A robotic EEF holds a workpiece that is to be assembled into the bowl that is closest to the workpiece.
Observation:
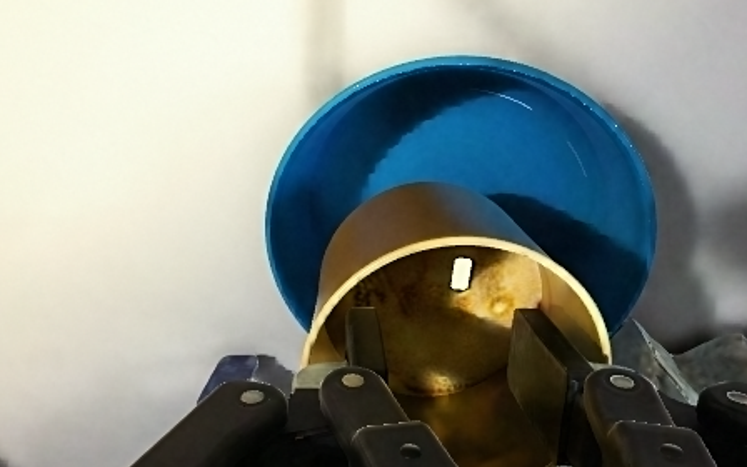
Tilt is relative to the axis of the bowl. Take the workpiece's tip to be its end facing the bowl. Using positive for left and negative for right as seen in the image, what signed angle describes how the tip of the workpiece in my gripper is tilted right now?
9.2°
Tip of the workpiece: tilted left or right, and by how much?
Left by 9.2°
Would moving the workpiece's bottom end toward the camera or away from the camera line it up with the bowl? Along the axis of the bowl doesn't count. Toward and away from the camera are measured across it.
toward
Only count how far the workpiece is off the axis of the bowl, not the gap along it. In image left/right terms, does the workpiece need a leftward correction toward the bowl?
No
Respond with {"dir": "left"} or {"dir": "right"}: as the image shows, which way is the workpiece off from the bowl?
{"dir": "left"}
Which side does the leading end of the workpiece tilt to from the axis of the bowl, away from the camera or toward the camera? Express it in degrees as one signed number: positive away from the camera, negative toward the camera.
6.8
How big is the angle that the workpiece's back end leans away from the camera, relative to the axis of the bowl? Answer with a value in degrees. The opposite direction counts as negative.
-6.8
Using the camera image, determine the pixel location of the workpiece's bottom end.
(424, 284)
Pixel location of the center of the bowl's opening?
(450, 250)
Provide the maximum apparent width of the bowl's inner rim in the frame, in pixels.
377 px
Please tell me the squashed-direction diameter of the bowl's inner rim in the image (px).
326 px
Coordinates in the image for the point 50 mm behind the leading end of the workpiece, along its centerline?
(450, 373)
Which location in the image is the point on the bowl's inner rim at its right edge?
(645, 260)
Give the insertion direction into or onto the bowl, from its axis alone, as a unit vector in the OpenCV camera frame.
[0.17, -0.47, 0.86]
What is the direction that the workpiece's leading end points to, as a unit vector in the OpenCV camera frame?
[0.01, -0.37, 0.93]
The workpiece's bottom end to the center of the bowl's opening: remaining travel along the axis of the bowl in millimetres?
6.9 mm
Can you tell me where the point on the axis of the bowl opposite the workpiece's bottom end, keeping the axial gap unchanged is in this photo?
(450, 262)
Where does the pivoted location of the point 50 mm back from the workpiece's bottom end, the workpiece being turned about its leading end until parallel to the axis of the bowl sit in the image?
(415, 392)
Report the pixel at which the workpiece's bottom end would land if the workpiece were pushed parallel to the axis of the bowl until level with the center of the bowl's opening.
(425, 272)
